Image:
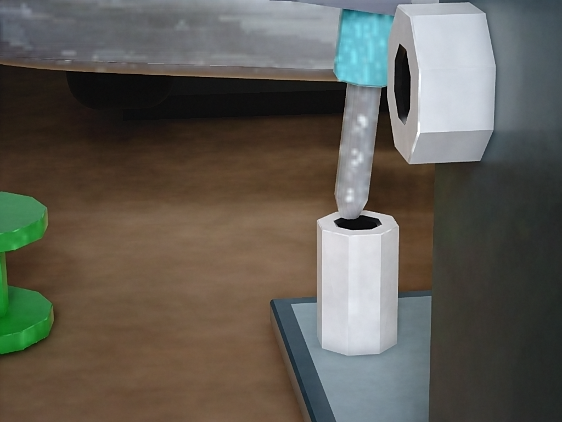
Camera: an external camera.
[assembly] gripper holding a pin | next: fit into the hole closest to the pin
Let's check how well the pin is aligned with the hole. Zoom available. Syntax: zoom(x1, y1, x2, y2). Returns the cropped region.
zoom(280, 100, 440, 260)
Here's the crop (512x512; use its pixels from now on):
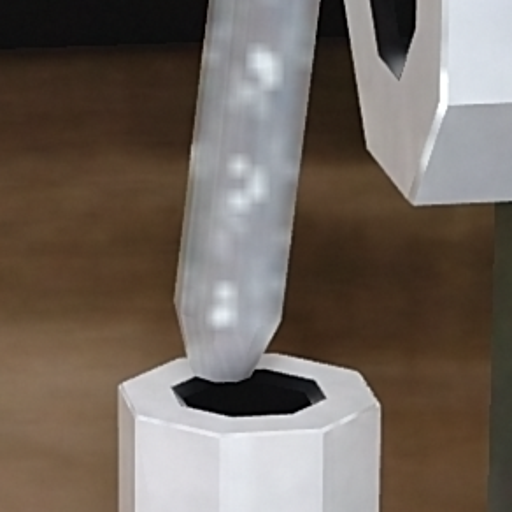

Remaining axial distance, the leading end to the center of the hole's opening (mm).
1.7 mm

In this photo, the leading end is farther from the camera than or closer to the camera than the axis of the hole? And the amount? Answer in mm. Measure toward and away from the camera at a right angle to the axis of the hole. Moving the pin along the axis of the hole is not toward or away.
0.1 mm farther

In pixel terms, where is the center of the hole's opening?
x=248, y=392

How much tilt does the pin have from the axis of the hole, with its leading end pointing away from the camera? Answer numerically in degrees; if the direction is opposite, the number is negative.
0.2

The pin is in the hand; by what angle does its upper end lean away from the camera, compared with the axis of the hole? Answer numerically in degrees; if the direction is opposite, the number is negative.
-0.2

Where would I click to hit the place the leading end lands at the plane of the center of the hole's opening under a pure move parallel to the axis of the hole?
x=219, y=392

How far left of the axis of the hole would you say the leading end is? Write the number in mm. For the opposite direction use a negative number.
2.6

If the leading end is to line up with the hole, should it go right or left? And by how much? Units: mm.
2.6 mm right

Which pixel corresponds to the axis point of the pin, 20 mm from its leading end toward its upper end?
x=245, y=158

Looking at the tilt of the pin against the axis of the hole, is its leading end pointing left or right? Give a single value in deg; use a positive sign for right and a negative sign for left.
-6.1

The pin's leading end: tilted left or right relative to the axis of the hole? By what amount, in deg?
6.1° left

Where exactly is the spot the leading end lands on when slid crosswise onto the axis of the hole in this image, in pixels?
x=248, y=375

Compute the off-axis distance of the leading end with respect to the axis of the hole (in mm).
2.6
